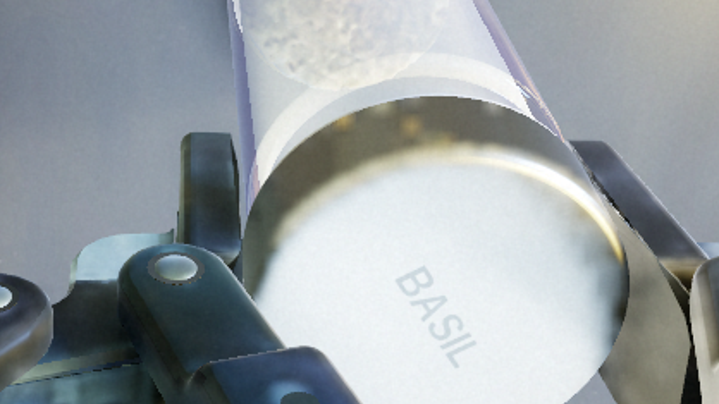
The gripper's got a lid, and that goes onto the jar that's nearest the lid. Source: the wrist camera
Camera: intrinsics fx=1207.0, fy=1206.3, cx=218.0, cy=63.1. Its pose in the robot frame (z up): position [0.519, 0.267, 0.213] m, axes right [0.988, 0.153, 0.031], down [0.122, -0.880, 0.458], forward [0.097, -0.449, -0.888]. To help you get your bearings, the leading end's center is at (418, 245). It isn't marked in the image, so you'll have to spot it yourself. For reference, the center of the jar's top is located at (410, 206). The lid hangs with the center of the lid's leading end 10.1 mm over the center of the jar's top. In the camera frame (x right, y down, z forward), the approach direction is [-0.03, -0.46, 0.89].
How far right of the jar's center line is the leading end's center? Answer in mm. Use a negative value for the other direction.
-0.5
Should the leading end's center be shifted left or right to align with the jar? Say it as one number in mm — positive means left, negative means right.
-0.5
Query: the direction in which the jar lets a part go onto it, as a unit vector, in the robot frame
[0.00, 0.00, -1.00]
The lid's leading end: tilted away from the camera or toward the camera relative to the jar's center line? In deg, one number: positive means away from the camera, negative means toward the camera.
-1
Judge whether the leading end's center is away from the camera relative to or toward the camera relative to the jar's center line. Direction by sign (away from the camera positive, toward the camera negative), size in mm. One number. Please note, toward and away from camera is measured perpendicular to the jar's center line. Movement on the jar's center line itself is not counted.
-1.1
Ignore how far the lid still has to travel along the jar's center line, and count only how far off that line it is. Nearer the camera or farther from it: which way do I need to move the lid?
Farther from it.
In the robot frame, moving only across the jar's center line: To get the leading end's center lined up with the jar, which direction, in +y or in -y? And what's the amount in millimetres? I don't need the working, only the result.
-y, 0.8 mm
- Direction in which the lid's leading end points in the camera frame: [-0.04, -0.47, 0.88]
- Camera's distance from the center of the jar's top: 16.5 cm
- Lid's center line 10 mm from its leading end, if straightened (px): (433, 295)
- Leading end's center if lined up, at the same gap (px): (424, 251)
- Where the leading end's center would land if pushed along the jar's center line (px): (405, 200)
